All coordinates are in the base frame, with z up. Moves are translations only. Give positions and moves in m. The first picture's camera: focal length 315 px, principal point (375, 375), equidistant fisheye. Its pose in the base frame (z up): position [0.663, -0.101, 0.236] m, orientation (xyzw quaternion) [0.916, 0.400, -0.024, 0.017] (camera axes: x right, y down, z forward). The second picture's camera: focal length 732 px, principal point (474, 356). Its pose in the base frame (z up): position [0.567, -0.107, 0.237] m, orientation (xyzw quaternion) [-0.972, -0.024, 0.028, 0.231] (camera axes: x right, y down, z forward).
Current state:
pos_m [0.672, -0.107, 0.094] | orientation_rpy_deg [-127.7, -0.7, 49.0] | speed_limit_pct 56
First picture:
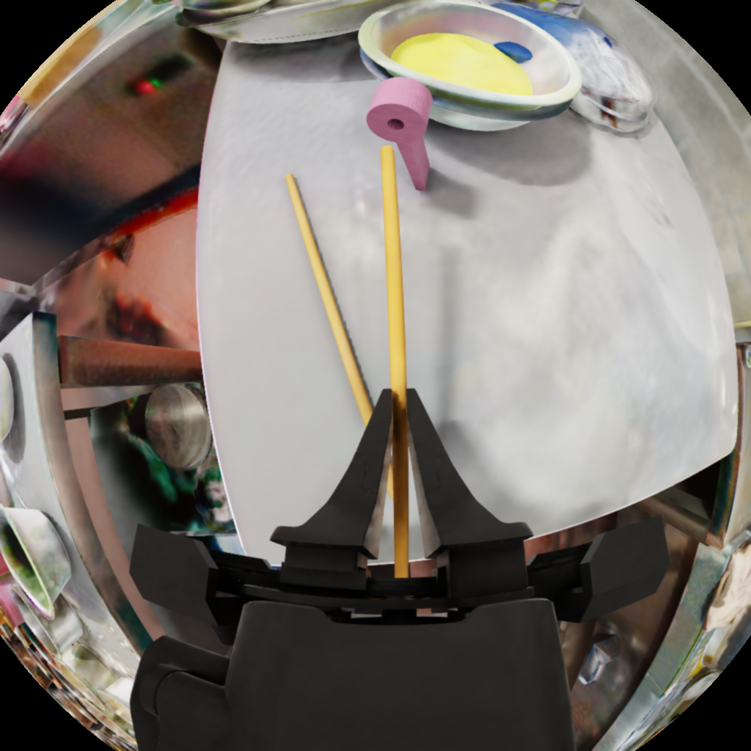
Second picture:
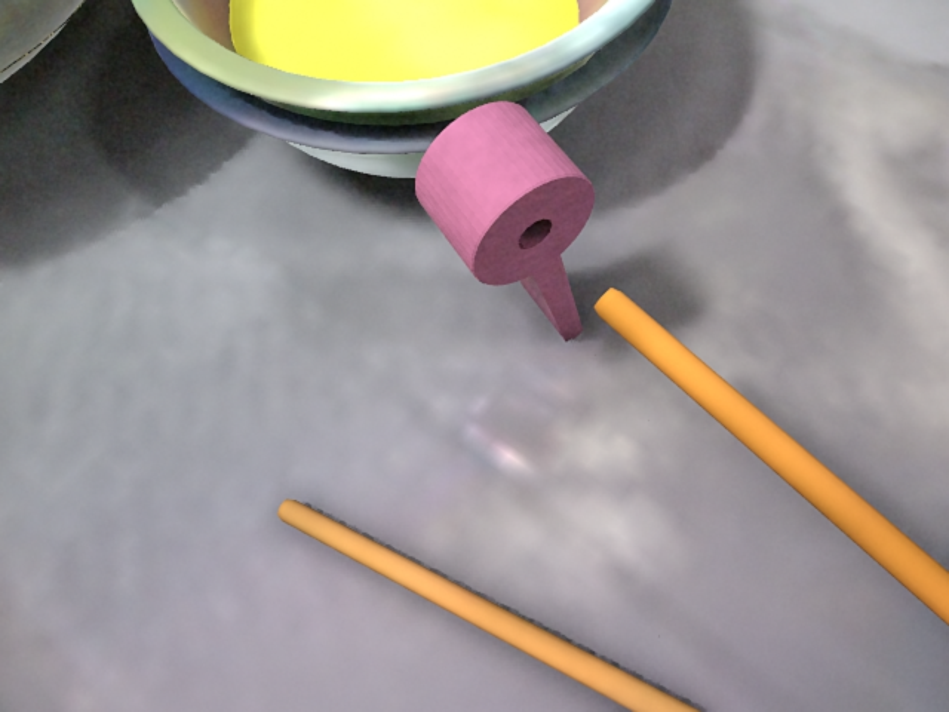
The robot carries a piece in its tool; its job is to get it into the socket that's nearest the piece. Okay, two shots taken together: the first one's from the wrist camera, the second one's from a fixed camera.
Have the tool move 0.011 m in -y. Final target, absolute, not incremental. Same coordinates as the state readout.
[0.672, -0.118, 0.094]
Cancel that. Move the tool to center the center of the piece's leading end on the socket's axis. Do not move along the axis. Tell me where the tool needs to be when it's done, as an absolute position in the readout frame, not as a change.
[0.672, -0.107, 0.088]
